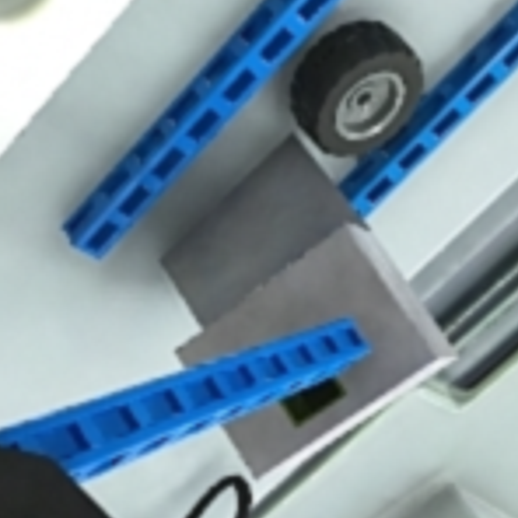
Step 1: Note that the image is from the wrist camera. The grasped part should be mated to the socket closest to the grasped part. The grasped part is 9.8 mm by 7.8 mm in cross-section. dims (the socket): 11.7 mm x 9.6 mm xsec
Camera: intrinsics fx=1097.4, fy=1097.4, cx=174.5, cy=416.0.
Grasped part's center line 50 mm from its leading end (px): (224, 390)
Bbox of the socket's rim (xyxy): [273, 355, 342, 423]
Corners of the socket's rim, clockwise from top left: (273, 386), (316, 355), (342, 393), (297, 423)
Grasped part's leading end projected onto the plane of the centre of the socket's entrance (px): (356, 345)
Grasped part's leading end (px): (341, 346)
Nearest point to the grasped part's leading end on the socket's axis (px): (290, 392)
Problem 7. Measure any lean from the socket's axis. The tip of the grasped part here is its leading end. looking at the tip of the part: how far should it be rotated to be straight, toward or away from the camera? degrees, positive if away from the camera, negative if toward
+8°
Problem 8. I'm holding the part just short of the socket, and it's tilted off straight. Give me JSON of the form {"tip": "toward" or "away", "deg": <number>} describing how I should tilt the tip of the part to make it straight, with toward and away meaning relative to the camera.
{"tip": "away", "deg": 8}
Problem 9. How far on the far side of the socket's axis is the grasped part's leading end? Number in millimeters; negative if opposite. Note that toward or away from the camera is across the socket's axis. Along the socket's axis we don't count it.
-11.5
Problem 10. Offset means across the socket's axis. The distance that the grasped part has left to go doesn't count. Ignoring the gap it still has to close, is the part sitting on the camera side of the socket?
Yes
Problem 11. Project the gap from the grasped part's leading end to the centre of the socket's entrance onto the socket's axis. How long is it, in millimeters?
Unclear at this size: about 0 to 16 mm. A closer look would settle it.
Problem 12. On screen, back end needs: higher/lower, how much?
Higher, 6°
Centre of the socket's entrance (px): (307, 389)
